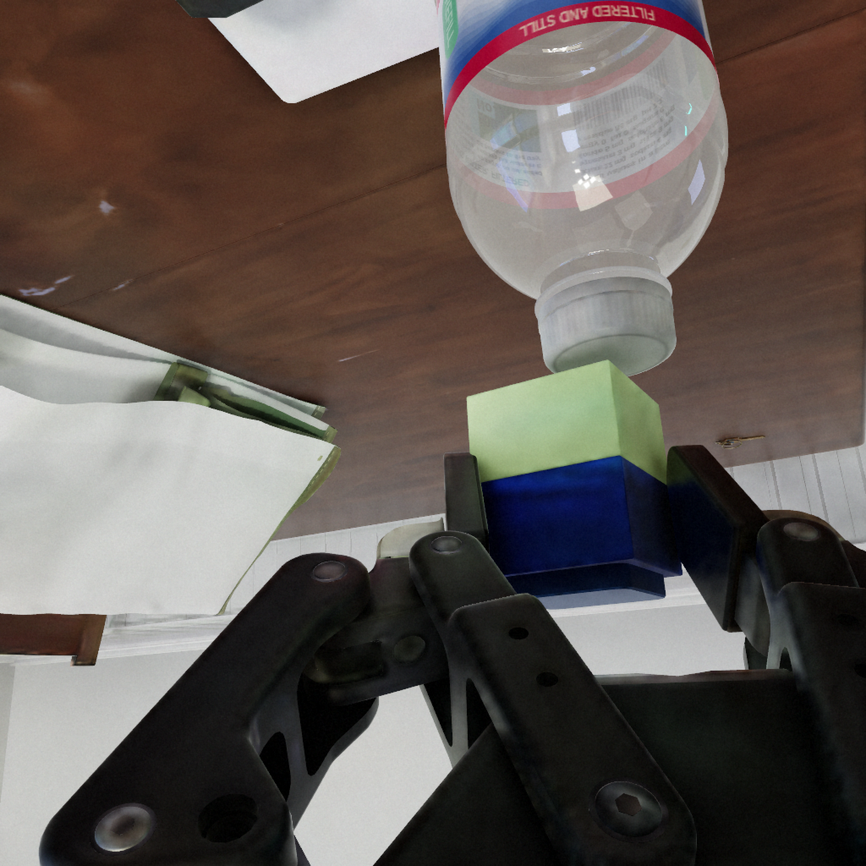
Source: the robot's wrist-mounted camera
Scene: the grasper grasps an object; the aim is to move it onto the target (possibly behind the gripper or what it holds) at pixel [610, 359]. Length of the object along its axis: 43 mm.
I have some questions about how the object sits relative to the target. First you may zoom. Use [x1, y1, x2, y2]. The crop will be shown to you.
[400, 260, 800, 660]
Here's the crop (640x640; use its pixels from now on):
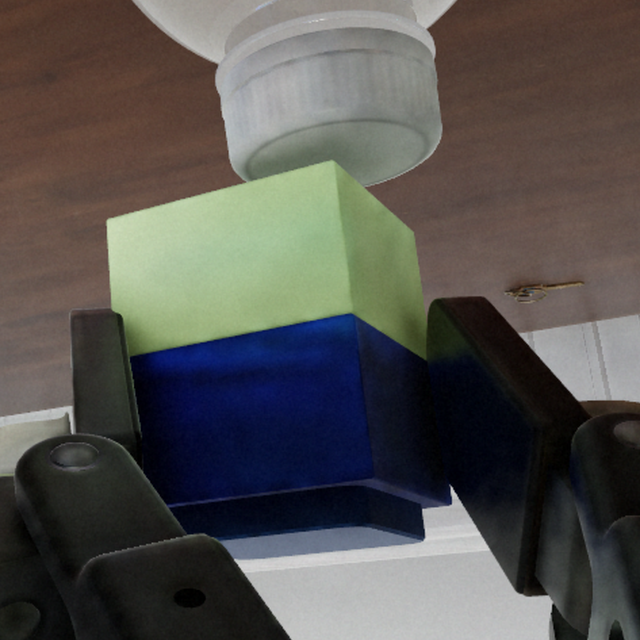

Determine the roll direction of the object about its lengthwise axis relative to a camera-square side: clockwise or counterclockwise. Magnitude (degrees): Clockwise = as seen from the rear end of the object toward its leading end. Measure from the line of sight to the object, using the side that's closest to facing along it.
Counterclockwise, 21°

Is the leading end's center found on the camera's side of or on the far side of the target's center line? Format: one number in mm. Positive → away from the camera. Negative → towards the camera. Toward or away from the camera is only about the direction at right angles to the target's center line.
5.2

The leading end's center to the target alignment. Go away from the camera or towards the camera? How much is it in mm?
Towards, 5.2 mm

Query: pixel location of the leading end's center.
[264, 224]

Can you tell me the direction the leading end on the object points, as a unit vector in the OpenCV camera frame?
[-0.04, -0.95, 0.32]

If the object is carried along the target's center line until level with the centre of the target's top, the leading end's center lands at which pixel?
[259, 184]

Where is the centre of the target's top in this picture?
[336, 159]

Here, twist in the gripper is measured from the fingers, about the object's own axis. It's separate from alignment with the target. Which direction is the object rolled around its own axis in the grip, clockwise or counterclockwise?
Counterclockwise

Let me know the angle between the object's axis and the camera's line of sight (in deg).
70°

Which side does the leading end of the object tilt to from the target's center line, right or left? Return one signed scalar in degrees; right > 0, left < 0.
1

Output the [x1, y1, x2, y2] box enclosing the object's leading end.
[104, 158, 414, 277]

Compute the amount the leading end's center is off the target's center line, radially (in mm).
11.7 mm
